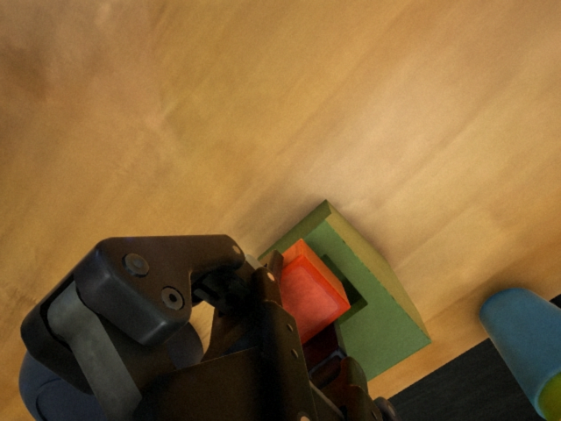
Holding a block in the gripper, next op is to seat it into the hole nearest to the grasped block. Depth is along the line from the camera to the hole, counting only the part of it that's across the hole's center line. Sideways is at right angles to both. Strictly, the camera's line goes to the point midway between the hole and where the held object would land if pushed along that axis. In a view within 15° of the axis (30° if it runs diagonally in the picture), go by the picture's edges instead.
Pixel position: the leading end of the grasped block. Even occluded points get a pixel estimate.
(297, 280)

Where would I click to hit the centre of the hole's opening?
(322, 297)

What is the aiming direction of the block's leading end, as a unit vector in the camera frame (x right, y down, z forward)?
[0.04, -0.16, 0.99]

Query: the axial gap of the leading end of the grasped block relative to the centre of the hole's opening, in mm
10 mm

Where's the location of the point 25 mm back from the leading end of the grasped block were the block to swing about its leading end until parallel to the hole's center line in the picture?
(286, 295)

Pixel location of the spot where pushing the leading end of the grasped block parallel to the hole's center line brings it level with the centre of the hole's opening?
(300, 275)

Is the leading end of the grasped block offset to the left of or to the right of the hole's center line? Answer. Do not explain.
left

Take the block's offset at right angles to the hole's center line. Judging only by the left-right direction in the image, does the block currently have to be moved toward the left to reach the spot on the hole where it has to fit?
No

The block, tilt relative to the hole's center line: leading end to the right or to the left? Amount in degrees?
left, 15°

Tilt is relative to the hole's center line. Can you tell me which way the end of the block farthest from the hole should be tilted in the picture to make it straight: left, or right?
Left

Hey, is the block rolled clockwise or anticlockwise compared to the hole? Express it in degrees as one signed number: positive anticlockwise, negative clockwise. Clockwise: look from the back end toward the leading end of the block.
-1

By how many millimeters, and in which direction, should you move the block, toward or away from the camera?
5 mm away from the camera

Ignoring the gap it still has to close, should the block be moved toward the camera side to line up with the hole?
No
